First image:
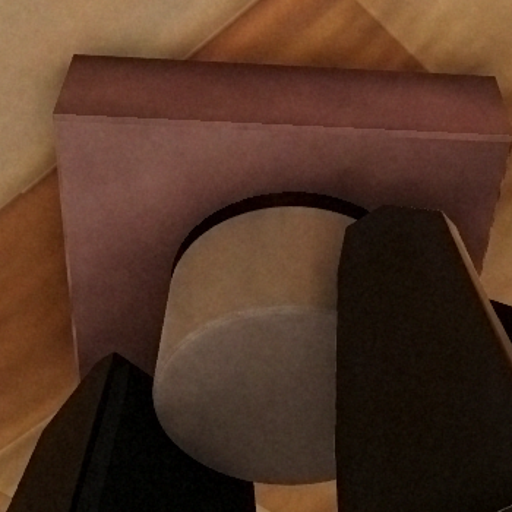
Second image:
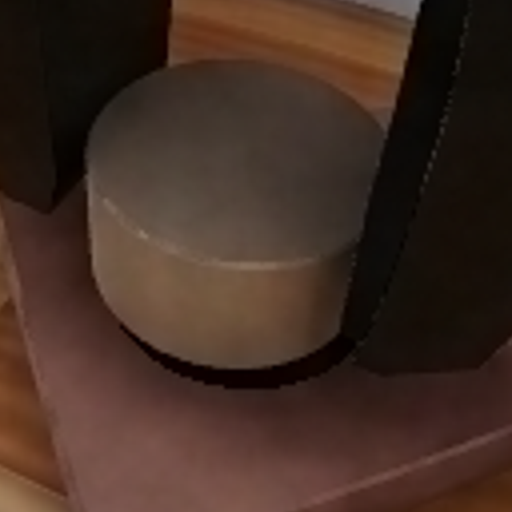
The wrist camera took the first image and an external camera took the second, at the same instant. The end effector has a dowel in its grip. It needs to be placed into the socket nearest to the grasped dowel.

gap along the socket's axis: 3 mm
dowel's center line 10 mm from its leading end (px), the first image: [290, 368]
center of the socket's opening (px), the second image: [242, 275]

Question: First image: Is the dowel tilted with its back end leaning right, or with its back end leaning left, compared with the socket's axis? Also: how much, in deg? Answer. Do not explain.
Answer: left, 1.2 deg

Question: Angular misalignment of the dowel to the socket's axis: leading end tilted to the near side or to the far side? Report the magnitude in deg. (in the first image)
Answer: far side, 0.7 deg
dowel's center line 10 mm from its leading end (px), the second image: [239, 183]
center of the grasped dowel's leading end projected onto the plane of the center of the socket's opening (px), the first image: [292, 273]
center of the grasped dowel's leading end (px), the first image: [292, 296]
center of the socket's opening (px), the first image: [292, 283]
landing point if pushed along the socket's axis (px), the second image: [227, 279]
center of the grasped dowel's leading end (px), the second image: [230, 256]
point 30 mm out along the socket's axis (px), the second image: [276, 20]

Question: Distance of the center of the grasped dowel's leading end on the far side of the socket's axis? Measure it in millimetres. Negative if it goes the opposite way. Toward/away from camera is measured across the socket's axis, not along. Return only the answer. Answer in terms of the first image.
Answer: -2

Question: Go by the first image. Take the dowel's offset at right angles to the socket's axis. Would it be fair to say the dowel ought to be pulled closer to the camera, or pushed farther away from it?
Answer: pushed
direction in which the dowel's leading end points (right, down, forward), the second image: [0.00, 0.66, 0.75]
